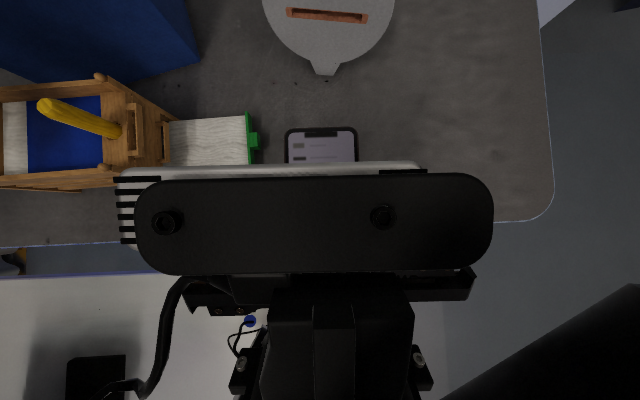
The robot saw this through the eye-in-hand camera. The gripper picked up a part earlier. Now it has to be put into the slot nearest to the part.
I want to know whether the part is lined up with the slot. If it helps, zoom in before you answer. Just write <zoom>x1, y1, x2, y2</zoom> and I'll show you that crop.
<zoom>220, 0, 480, 260</zoom>
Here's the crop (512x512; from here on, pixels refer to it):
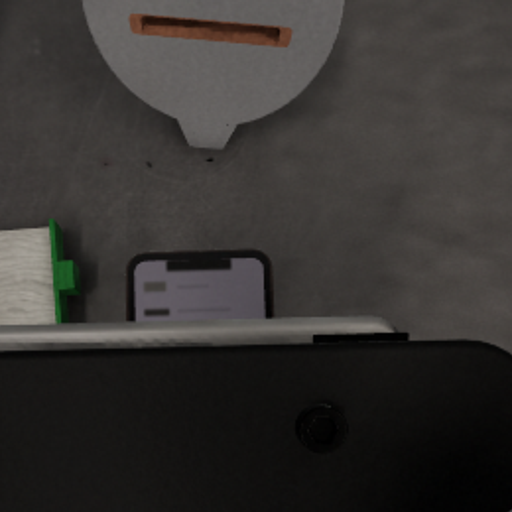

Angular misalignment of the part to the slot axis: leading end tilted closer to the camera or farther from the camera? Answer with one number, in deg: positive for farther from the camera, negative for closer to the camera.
1

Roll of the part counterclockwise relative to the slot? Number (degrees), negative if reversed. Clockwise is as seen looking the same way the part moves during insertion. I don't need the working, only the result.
1

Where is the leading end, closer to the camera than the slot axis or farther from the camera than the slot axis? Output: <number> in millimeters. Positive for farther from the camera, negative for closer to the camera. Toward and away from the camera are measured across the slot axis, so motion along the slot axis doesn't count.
-6.9

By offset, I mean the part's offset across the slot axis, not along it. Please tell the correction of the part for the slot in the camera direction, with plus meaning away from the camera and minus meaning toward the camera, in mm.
+6.9 mm

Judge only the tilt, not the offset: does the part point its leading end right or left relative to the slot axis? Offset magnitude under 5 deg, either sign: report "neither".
Left

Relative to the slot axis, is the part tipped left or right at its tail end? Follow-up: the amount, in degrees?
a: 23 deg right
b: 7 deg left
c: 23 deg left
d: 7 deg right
d

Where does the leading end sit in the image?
(198,252)

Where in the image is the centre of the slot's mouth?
(210,30)

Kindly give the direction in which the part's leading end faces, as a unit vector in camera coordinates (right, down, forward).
[-0.03, -1.00, 0.05]

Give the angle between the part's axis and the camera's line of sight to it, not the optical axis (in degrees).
66

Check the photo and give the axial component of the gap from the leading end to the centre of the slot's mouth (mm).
133.9

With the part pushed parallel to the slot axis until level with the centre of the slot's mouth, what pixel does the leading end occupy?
(220,19)

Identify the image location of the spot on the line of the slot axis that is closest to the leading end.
(189,256)
